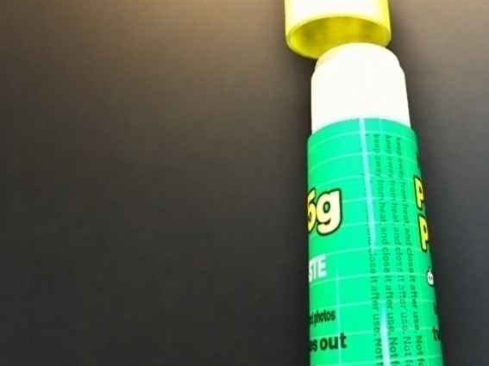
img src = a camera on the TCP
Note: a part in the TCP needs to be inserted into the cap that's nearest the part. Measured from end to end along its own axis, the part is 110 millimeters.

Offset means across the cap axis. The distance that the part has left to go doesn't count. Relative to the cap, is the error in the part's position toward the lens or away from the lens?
Away from the lens
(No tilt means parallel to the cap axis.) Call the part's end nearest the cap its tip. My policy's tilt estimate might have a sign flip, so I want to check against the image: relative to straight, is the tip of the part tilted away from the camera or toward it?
The tip is tilted away from the camera.
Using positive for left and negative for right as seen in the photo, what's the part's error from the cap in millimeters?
-4.7 mm
